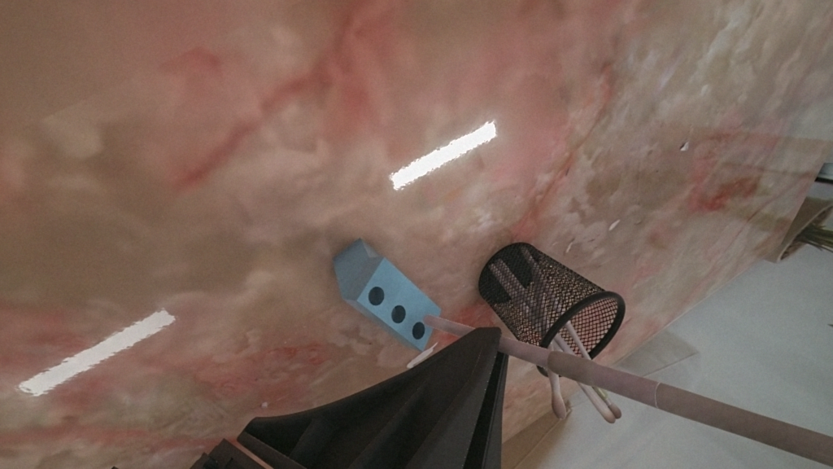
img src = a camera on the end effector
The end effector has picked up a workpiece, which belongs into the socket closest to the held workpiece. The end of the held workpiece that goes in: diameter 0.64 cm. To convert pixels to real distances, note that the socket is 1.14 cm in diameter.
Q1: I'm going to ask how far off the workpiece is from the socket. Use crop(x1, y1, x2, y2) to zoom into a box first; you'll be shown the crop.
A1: crop(370, 260, 470, 360)
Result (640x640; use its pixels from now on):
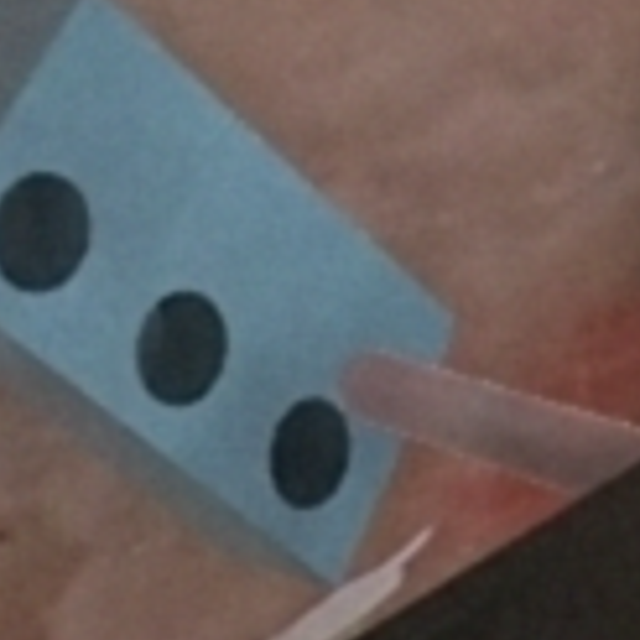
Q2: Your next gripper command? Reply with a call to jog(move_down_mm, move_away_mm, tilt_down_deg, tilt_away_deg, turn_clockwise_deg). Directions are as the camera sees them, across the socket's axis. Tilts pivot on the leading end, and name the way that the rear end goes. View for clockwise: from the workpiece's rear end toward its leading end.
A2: jog(0.0, -4.4, -5, 4, 0)
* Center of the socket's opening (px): (182, 348)
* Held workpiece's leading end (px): (351, 378)
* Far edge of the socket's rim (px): (226, 356)
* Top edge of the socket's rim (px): (193, 290)
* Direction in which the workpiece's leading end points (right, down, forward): [-0.58, 0.05, 0.82]
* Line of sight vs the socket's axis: 38 degrees
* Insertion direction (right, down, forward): [-0.65, 0.10, 0.75]
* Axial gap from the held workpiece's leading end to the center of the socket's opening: 21 mm
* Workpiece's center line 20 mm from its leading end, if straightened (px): (509, 407)
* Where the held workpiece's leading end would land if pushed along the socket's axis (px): (215, 354)
